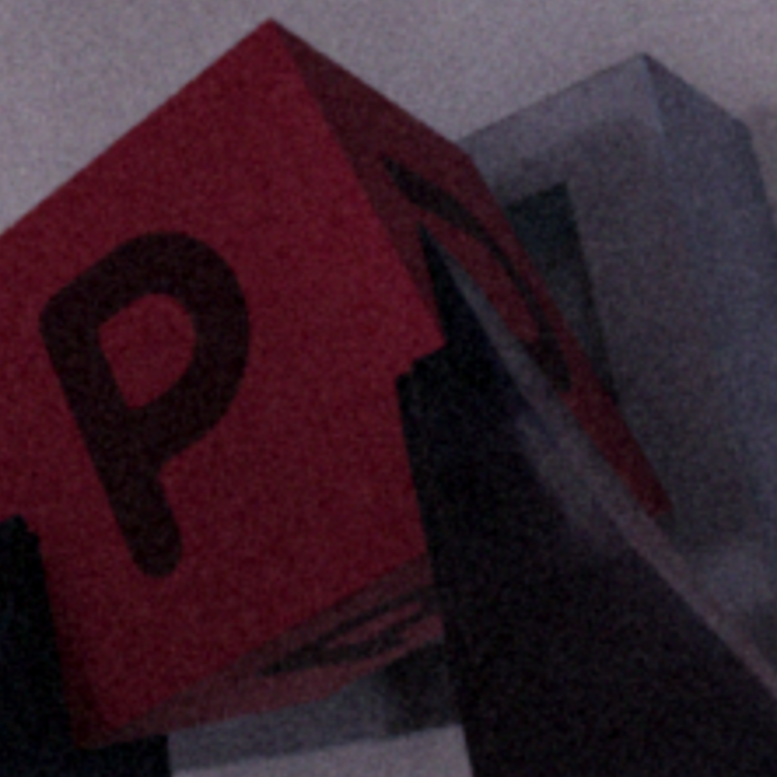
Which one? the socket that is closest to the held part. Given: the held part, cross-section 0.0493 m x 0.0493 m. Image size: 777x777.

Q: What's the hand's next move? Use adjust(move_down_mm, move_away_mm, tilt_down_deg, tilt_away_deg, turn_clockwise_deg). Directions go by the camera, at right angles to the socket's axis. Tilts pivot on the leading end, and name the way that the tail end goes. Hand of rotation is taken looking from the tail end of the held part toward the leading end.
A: adjust(0.2, 0.7, 0, 11, 15)

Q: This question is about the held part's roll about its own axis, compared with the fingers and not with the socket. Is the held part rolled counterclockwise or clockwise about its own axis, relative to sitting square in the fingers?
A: Counterclockwise

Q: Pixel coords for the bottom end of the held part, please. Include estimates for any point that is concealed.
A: [395, 427]

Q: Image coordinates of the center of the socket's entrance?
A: [432, 435]

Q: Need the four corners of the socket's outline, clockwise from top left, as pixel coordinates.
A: [255, 314], [565, 179], [664, 594], [309, 669]

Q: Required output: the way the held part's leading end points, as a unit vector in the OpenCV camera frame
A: [0.51, 0.12, 0.85]

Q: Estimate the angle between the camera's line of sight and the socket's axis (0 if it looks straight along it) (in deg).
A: 34

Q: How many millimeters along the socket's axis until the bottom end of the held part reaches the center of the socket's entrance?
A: 9 mm

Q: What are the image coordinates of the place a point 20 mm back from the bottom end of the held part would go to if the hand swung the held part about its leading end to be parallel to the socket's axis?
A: [292, 409]

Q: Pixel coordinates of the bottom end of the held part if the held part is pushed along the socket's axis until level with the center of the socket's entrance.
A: [437, 434]
